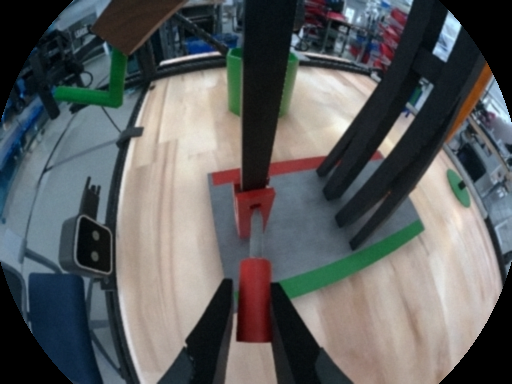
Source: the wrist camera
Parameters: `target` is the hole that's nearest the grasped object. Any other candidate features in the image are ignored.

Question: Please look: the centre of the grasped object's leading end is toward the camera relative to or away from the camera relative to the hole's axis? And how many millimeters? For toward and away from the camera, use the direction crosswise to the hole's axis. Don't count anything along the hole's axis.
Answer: 5.4 mm toward
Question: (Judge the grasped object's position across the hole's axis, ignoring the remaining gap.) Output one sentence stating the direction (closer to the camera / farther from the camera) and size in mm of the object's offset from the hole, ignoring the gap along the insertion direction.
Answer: The object is 5.4 mm closer to the camera.
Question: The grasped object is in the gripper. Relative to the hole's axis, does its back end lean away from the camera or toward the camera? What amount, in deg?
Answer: 16° toward
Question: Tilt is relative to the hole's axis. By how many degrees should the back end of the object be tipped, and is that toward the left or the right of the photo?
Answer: 13°, toward the right.
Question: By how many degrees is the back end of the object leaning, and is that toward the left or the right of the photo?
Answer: 13°, toward the left.
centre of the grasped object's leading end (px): (257, 209)
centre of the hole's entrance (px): (255, 207)
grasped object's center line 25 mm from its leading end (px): (256, 248)
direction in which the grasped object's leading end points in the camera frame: [0.02, -0.70, 0.71]
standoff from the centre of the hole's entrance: 3.9 mm
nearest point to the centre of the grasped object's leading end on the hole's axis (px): (257, 213)
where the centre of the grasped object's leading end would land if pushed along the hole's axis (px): (255, 203)
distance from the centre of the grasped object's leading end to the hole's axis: 5.4 mm
